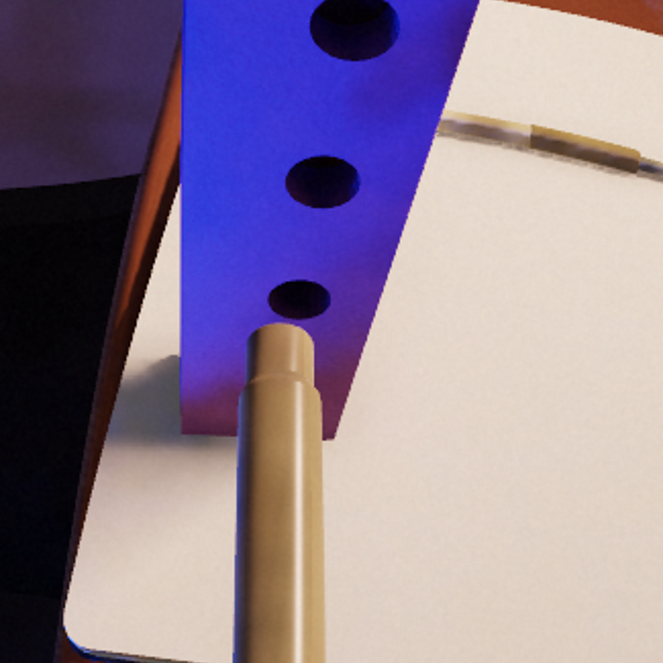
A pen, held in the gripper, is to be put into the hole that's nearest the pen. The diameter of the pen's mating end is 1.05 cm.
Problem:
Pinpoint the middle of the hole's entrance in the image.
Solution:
x=322, y=182
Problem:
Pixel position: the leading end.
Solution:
x=279, y=341
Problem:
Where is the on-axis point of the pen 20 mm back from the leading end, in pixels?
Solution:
x=279, y=467
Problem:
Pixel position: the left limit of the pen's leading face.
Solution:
x=246, y=342
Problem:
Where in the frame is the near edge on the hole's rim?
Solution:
x=322, y=155
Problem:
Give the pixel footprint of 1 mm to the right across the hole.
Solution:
6.4
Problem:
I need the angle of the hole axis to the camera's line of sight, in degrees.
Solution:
41
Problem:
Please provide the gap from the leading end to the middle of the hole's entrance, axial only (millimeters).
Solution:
33
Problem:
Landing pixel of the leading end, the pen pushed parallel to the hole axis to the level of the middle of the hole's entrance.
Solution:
x=277, y=183
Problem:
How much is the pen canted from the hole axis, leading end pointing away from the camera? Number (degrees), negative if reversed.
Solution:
0
